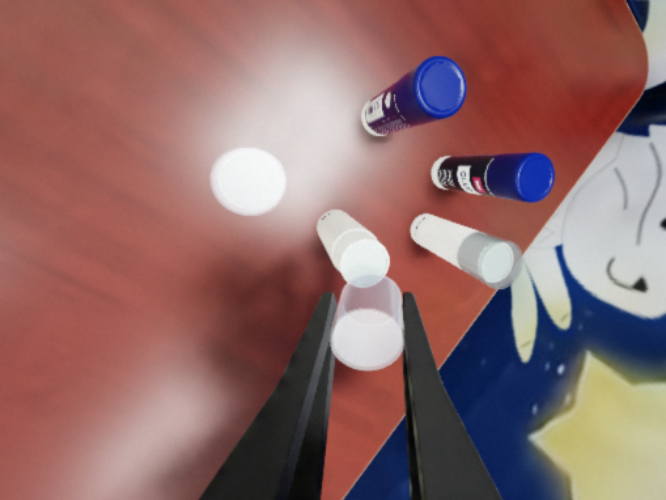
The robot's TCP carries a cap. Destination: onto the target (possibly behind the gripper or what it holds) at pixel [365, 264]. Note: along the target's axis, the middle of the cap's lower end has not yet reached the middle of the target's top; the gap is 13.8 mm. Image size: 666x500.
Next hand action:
Tilt the cap's rear end 18 degrees to the right and 7 degrees toward the top of the picture, pivoting on its leading end. Shift the cap 1 mm to the right and 11 mm toward the top of the picture. Then push it straight on.
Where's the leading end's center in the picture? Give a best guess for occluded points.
(371, 300)
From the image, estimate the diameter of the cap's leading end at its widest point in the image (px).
62
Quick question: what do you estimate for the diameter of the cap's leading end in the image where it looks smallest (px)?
54
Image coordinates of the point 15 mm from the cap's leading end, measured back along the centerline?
(369, 323)
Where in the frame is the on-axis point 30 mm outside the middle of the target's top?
(386, 289)
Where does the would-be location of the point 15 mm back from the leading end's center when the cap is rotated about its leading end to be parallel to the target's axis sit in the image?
(382, 317)
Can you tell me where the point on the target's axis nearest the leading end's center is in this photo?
(374, 274)
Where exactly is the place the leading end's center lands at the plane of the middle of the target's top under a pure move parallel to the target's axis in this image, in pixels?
(363, 288)
